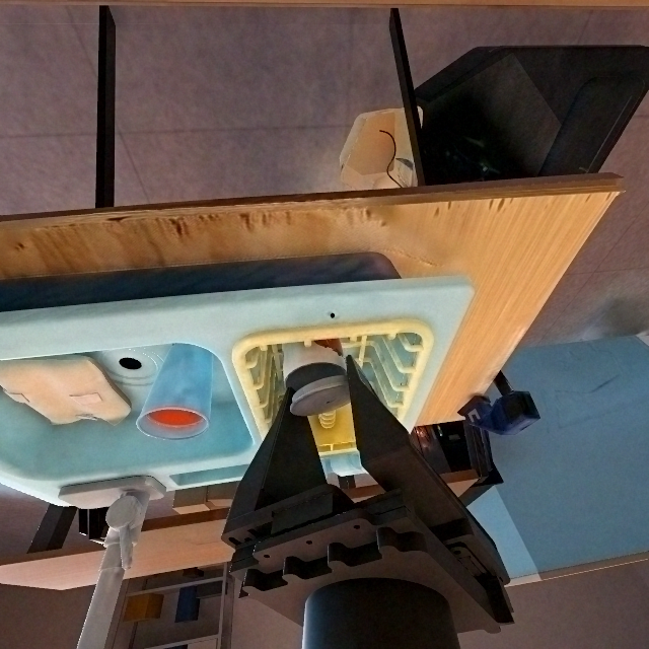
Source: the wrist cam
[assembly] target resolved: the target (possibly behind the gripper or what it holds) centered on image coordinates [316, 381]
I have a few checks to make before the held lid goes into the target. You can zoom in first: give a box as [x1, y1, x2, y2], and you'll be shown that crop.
[240, 280, 390, 430]
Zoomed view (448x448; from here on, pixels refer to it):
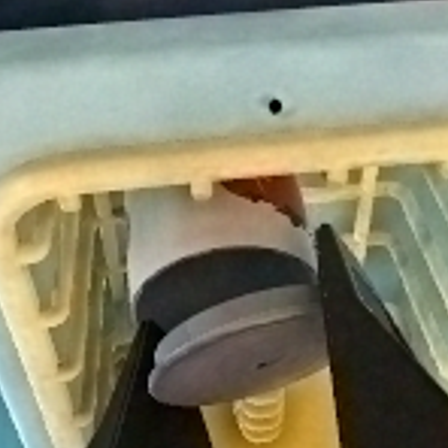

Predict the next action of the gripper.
Swing the held lid's back end 8° to the left and 13° nearer to the camera, pivoting on its leading end. Move the held lid 4.2 mm to the left and 10.6 mm further from the camera. Then guide it straight in.

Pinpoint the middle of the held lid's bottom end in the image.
(250, 330)

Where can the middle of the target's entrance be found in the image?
(227, 304)

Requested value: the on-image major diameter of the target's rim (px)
184

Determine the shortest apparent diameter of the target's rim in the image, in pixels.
105

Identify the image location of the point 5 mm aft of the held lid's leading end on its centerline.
(257, 353)

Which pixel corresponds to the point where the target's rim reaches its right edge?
(318, 290)

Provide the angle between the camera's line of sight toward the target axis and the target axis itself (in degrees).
56

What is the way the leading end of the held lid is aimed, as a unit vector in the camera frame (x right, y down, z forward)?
[-0.28, -0.81, 0.52]

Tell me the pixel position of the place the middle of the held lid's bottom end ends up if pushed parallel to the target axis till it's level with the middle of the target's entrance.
(241, 274)
